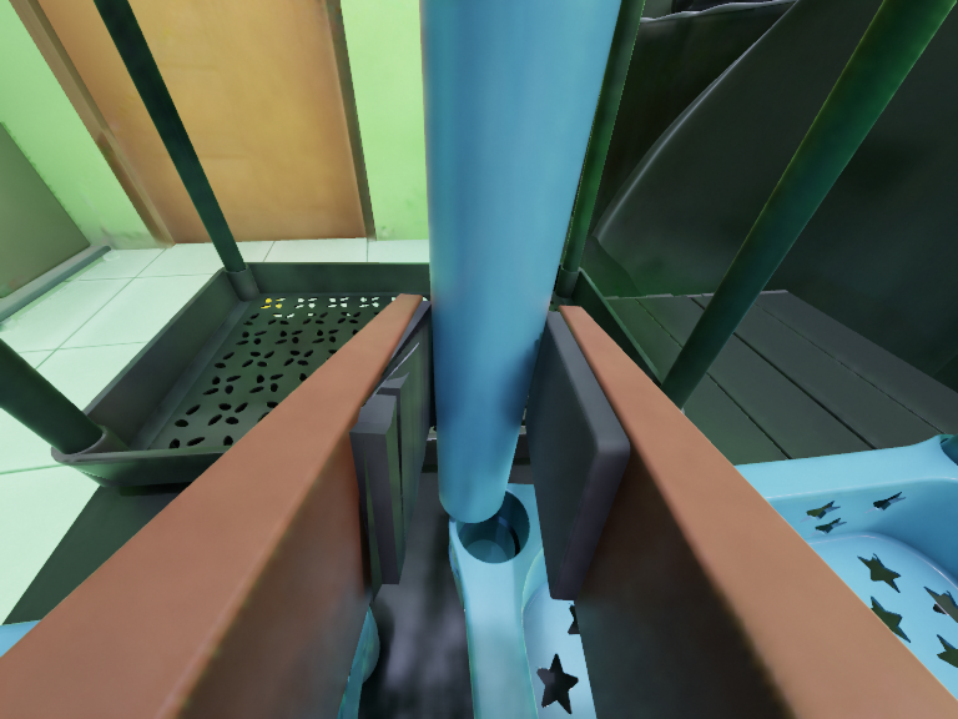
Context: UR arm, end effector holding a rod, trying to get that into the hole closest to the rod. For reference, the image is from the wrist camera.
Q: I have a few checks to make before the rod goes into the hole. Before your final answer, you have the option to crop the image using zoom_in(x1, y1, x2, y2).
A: zoom_in(330, 240, 730, 640)
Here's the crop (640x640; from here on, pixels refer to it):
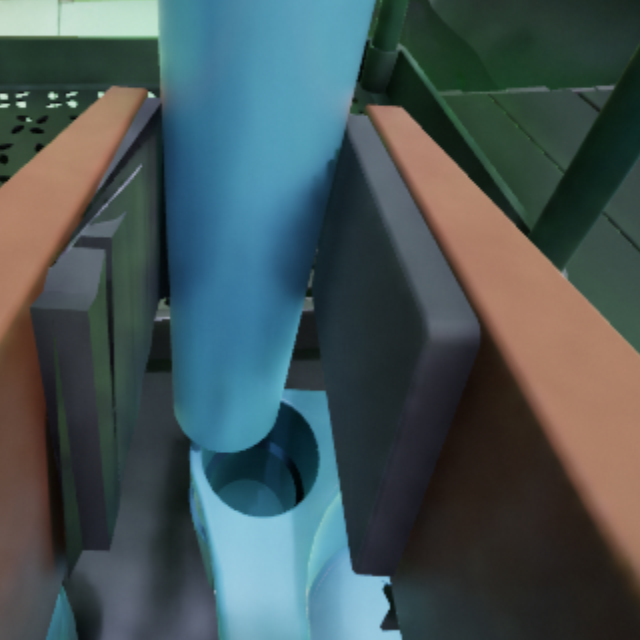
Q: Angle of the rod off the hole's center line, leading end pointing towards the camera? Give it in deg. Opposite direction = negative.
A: 5
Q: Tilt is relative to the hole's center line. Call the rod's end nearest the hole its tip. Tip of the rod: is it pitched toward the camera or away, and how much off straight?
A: Toward, 5°
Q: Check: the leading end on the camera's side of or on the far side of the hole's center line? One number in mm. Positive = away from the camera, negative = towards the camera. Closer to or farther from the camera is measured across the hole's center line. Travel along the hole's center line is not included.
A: 5.3
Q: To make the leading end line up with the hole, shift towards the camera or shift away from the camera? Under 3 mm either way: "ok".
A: towards
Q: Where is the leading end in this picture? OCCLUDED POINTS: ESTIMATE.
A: (225, 404)
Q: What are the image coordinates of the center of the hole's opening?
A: (260, 450)
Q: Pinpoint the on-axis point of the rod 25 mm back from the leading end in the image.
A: (235, 307)
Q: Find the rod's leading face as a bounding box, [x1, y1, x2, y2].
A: [173, 360, 277, 456]
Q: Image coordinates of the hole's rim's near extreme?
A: (253, 515)
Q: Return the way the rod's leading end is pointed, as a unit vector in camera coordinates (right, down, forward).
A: [-0.07, 0.79, 0.60]
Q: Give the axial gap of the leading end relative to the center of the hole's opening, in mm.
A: 3.3
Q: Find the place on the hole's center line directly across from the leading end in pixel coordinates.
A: (261, 442)
